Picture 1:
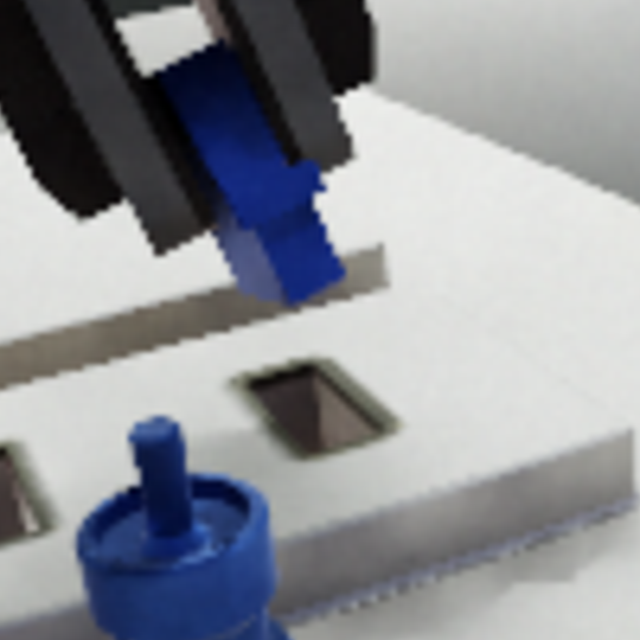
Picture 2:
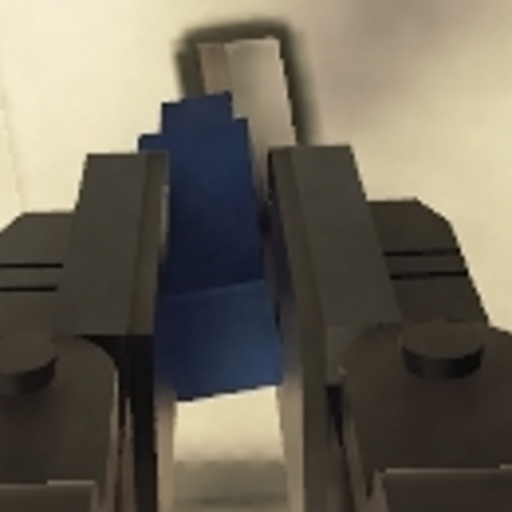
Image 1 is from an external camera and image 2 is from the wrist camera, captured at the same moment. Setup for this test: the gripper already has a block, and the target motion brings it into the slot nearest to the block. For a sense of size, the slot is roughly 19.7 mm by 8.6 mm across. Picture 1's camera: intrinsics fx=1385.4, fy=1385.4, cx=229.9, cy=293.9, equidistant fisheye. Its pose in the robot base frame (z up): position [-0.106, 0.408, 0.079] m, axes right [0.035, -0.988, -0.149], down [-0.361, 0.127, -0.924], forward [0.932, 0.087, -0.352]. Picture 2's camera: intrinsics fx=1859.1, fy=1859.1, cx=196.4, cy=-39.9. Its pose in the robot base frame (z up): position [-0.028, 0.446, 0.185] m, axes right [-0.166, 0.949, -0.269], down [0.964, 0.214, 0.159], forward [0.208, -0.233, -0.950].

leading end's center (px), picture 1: [292, 286]
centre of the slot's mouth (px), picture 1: [309, 404]
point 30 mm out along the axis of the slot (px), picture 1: [270, 129]
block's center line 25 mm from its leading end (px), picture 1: [186, 63]
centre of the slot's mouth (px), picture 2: [253, 142]
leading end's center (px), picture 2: [217, 183]
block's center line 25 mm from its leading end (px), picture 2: [221, 333]
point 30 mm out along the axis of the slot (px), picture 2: [164, 235]
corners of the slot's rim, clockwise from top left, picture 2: [194, 48], [280, 38], [311, 237], [226, 243]
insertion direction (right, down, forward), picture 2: [0.27, -0.16, 0.95]
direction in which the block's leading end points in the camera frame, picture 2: [0.00, -0.35, 0.94]
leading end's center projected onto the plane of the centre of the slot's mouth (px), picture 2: [253, 145]
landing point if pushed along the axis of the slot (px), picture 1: [309, 403]
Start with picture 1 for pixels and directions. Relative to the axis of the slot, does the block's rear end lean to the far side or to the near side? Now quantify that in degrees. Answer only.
far side, 9°
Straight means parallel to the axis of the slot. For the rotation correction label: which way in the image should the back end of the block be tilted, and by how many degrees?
Right, 17°
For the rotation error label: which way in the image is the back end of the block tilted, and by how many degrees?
Left, 17°
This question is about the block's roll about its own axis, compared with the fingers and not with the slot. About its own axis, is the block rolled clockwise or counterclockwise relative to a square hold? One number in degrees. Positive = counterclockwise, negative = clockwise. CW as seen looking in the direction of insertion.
+11
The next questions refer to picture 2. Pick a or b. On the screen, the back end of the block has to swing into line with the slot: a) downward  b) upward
b
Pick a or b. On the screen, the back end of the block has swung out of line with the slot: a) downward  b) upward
a
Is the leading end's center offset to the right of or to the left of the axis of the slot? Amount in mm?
0 mm
